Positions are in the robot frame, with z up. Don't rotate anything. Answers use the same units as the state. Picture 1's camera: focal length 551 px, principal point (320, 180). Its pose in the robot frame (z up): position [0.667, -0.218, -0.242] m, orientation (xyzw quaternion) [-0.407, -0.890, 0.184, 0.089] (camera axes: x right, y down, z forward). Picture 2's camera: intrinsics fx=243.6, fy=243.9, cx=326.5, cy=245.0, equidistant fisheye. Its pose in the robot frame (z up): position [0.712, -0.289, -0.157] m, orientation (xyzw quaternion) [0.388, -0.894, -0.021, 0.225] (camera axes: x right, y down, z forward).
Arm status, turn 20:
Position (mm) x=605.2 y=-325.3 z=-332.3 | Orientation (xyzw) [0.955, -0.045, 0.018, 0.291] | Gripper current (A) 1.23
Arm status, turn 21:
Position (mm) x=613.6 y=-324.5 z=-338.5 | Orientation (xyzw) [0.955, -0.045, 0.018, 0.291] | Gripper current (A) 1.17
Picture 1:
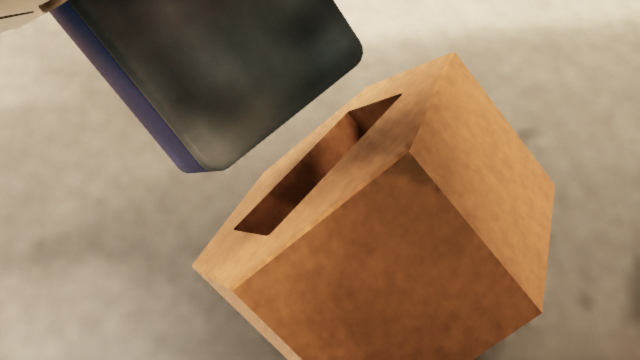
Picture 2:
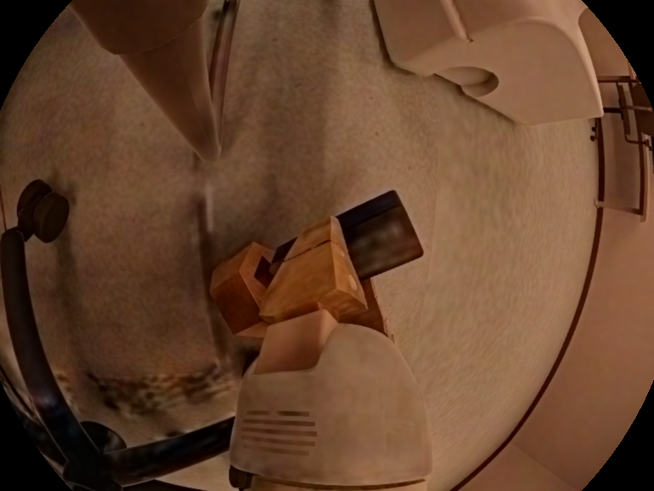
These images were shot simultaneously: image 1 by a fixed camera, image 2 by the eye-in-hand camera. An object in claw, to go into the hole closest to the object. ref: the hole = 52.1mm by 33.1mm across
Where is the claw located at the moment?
x=613.6 y=-324.5 z=-338.5
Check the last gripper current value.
1.17 A
